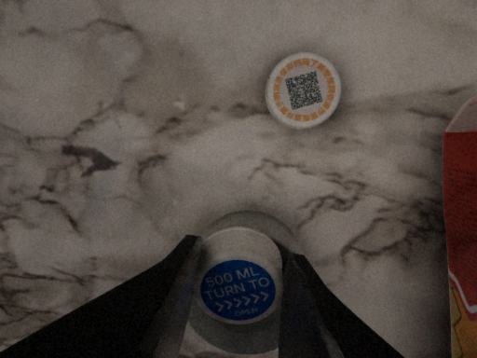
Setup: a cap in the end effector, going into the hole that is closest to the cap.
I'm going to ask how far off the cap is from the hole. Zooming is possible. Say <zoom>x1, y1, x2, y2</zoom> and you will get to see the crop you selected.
<zoom>120, 118, 360, 358</zoom>
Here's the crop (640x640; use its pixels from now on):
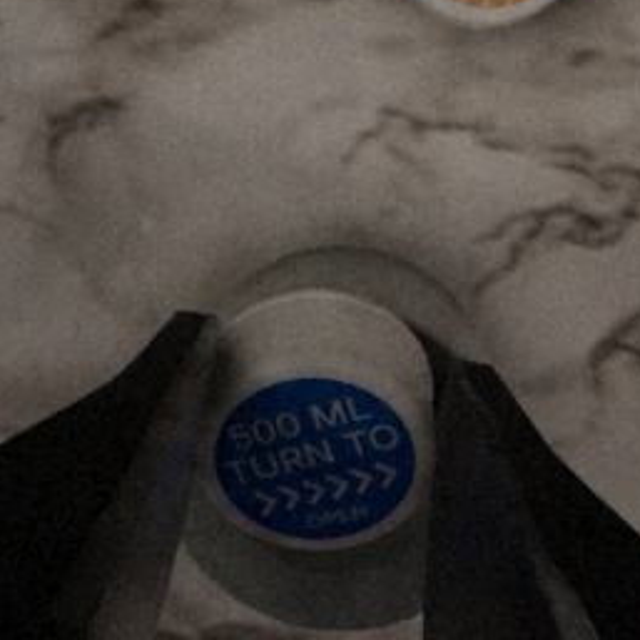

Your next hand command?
Swing the cap's tail end 5 deg left and 11 deg towards the camera, pivoting on its leading end. Shift the cap 4 mm right and 15 mm away from the camera. Then slide it straight in.

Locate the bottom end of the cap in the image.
x=318, y=387

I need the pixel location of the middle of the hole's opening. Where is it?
x=330, y=474

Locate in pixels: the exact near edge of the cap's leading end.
x=335, y=289

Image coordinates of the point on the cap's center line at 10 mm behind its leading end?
x=315, y=435

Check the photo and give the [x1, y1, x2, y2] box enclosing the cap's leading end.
[204, 287, 431, 477]

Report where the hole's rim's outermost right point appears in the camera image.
x=439, y=494

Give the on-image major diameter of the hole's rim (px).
221 px

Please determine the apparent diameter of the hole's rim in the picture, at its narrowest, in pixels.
201 px

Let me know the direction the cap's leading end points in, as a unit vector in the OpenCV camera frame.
[0.03, -0.37, 0.93]

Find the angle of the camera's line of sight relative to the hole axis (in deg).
30 deg

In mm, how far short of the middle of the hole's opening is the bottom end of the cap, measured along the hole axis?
5 mm

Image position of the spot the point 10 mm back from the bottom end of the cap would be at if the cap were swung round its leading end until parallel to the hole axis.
x=311, y=420

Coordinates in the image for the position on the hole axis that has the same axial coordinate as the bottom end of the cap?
x=327, y=493

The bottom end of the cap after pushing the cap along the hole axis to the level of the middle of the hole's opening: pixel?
x=321, y=372

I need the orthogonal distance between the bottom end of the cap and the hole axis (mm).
16 mm
